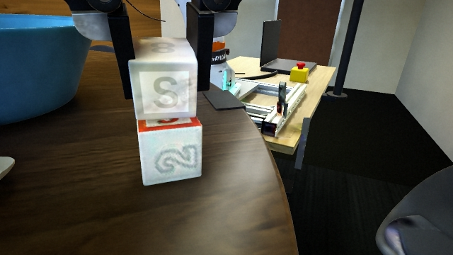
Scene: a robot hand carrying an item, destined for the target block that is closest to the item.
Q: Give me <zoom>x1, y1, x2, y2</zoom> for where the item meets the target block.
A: <zoom>110, 30, 240, 160</zoom>
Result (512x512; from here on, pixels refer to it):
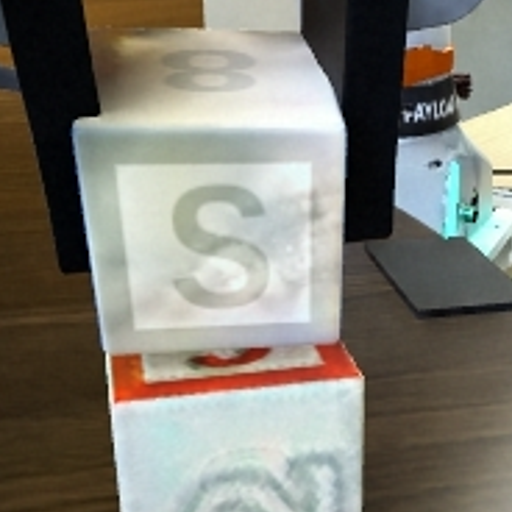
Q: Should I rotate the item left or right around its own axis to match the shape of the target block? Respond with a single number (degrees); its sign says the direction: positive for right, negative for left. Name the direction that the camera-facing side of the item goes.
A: 6
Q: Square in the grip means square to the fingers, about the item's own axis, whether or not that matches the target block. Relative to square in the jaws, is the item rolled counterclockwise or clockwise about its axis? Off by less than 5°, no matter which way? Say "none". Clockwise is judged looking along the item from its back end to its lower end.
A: clockwise
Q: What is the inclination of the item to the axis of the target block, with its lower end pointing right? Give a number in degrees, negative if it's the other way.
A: -1
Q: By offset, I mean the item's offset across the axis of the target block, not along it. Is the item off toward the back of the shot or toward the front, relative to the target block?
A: Toward the back
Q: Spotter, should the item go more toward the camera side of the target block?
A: Yes
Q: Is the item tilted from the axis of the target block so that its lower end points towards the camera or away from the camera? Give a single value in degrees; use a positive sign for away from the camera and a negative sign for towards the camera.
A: 14
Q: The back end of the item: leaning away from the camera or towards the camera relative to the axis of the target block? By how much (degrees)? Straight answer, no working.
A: 14° towards
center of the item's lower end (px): (220, 287)
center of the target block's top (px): (225, 340)
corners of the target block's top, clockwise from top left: (101, 309), (315, 291), (367, 375), (108, 403)
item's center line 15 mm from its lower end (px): (215, 187)
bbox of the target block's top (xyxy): [101, 291, 367, 403]
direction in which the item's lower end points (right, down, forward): [-0.10, 0.77, 0.63]
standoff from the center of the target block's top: 4.4 mm
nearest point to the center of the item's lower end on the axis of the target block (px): (223, 308)
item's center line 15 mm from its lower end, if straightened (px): (213, 176)
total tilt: 14°
